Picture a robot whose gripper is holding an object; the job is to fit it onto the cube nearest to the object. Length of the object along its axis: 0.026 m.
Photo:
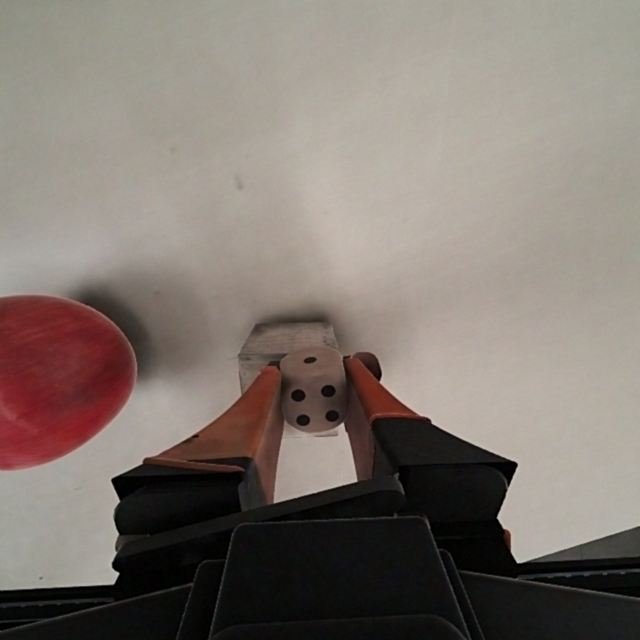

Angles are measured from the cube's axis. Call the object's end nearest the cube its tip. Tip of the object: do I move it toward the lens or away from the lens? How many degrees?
Away from the lens, 2°

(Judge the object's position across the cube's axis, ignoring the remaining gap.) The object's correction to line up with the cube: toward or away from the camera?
Away

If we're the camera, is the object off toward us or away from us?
toward us

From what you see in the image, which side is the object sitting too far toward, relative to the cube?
The right

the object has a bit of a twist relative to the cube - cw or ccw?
ccw
